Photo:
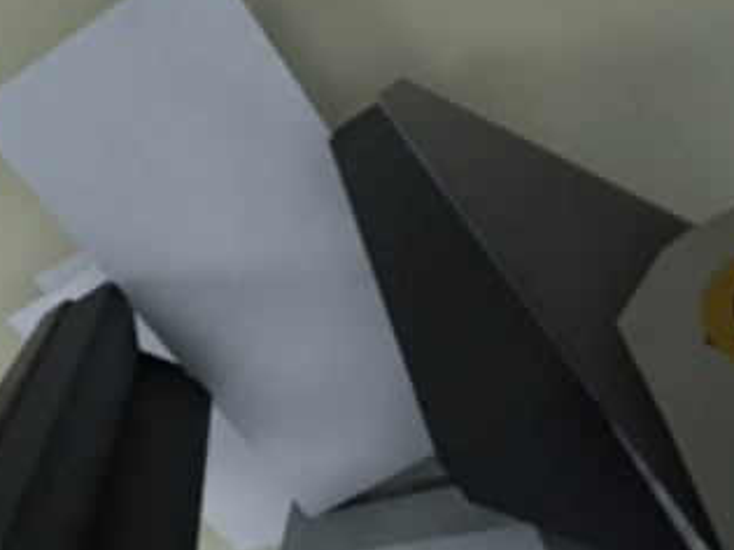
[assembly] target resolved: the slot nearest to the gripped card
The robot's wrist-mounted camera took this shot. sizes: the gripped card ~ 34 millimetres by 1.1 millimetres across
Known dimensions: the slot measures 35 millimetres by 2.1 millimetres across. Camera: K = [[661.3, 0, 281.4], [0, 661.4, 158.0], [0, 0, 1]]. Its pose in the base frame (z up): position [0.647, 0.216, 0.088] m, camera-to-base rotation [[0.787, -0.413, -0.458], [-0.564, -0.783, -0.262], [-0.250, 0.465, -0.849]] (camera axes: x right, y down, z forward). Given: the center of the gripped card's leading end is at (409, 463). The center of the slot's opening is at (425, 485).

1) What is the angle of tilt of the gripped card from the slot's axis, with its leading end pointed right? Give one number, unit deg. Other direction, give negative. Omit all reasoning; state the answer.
-1
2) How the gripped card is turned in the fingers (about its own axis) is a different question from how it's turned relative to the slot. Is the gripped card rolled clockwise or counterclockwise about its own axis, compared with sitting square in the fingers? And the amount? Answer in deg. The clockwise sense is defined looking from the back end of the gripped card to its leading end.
Clockwise, 1°
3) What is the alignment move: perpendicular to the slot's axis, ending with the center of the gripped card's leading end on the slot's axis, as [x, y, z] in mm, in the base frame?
[1.4, 0.0, 2.1]
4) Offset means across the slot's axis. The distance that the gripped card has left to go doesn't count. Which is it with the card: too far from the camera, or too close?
Too far from the camera, 3 mm.
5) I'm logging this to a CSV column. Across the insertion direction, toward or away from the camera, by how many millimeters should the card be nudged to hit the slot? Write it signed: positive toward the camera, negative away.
3
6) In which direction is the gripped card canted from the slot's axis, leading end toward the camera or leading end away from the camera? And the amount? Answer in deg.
Away, 1°
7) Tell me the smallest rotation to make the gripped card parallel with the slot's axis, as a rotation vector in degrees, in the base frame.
[0, 0, 1]
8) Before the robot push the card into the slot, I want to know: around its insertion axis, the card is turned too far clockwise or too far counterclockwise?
Too far counterclockwise
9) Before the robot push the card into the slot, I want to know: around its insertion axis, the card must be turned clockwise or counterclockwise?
Clockwise
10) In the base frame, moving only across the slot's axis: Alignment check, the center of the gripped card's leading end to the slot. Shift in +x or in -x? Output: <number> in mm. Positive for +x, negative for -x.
1
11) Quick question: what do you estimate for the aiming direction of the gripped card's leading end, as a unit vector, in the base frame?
[-0.01, -1.00, 0.00]
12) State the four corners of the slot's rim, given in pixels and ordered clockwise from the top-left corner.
(326, 500), (545, 453), (546, 467), (323, 512)
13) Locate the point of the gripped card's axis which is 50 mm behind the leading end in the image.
(206, 195)
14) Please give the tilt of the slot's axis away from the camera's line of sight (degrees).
47°
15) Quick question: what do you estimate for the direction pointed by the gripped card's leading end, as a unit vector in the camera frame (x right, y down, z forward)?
[0.55, 0.79, 0.27]
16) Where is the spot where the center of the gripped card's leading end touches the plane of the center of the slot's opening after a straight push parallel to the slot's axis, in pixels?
(418, 474)
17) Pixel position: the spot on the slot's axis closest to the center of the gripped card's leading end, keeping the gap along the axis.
(417, 474)
